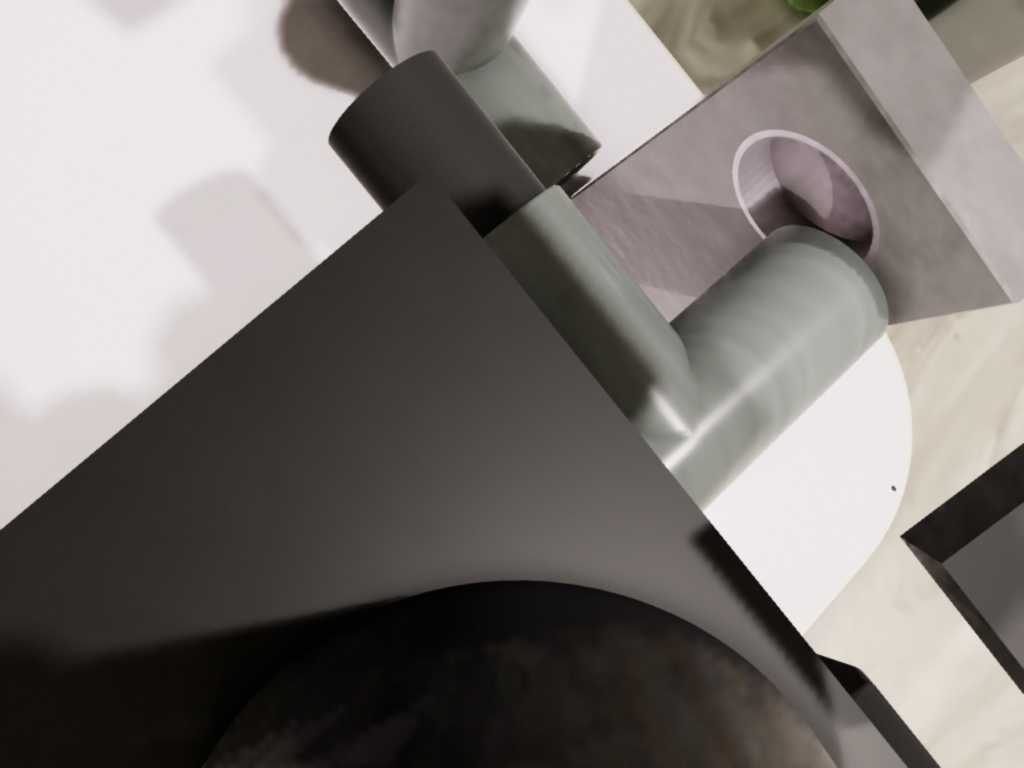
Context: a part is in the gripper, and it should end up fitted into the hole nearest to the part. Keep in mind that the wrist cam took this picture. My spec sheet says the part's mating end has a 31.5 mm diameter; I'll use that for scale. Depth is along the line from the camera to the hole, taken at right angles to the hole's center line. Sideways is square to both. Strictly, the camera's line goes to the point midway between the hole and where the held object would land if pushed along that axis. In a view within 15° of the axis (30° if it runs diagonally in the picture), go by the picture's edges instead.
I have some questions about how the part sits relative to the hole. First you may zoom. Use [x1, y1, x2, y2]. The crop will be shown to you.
[464, 40, 1024, 600]
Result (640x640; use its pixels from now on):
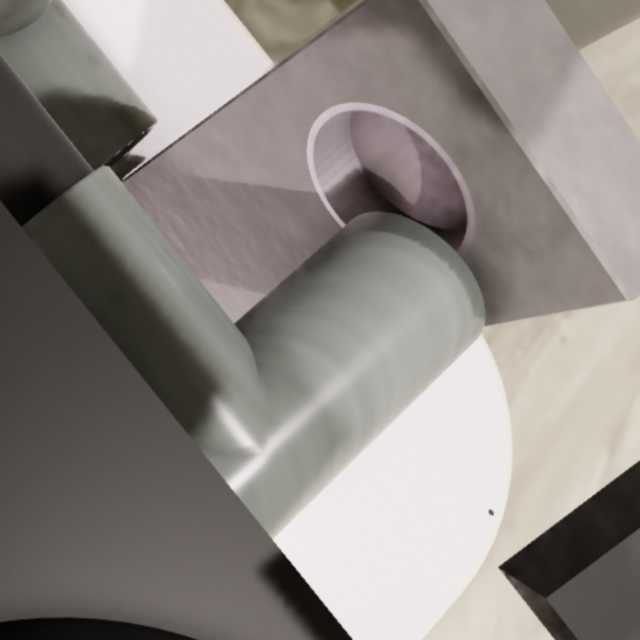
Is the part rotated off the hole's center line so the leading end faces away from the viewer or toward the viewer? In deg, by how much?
0°
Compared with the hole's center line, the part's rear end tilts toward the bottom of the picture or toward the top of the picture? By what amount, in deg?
1° up
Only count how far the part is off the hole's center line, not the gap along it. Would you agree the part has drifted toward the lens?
No
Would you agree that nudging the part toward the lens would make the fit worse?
No
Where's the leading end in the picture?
(411, 280)
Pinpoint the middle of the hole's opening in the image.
(386, 190)
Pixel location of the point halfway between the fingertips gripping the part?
(64, 585)
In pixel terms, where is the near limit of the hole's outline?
(429, 143)
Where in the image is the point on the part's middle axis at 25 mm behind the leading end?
(321, 364)
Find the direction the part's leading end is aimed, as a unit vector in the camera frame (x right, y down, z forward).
[0.73, -0.63, 0.26]
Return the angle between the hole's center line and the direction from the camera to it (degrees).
54
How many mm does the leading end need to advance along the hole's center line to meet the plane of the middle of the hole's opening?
2.3 mm
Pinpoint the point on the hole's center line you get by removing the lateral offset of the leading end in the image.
(377, 197)
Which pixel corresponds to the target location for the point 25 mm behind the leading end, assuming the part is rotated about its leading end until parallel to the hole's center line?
(323, 365)
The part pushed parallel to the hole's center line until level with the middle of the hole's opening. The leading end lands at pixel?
(419, 273)
